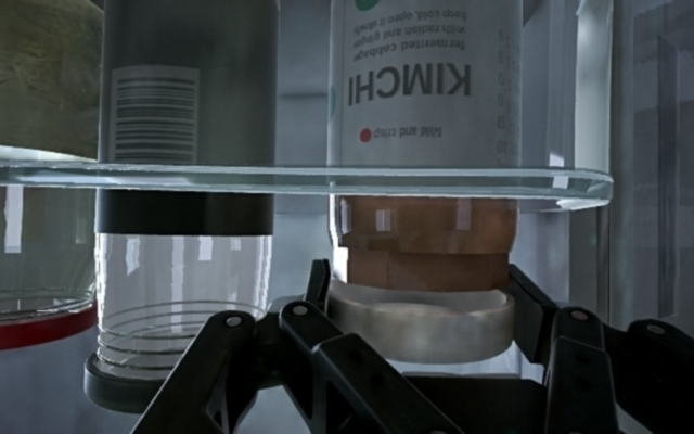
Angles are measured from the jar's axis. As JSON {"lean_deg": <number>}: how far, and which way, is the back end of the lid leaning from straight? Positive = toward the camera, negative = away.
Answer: {"lean_deg": -3}
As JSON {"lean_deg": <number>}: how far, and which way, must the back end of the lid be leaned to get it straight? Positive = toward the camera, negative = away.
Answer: {"lean_deg": 3}
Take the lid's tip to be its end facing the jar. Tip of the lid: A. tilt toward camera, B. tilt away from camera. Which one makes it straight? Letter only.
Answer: B
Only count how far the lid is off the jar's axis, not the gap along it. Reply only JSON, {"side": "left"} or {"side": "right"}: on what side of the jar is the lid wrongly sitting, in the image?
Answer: {"side": "left"}
